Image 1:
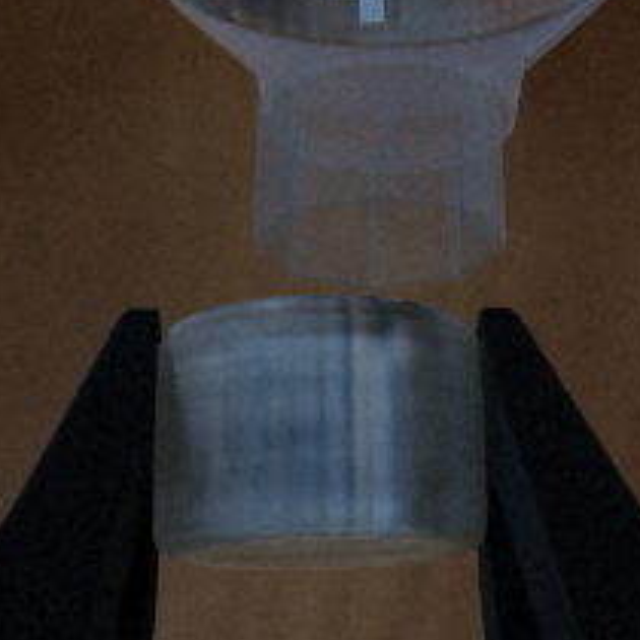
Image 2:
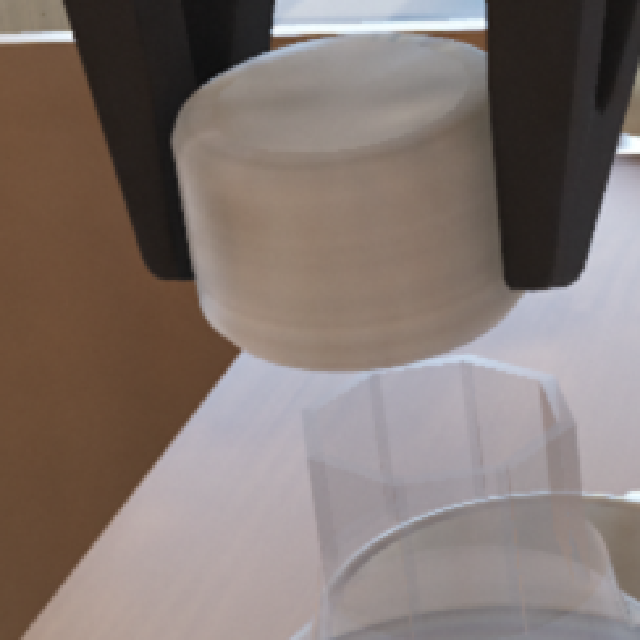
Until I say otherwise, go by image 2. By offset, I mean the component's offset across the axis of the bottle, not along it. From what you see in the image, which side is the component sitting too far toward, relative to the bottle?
The left
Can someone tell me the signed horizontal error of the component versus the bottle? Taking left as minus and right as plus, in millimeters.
-4.1 mm
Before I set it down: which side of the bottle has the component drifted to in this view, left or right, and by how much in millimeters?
Left, 4.1 millimeters
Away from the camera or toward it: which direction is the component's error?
Away from the camera.
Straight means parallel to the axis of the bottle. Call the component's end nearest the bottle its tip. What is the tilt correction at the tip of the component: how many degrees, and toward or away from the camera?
7° toward the camera
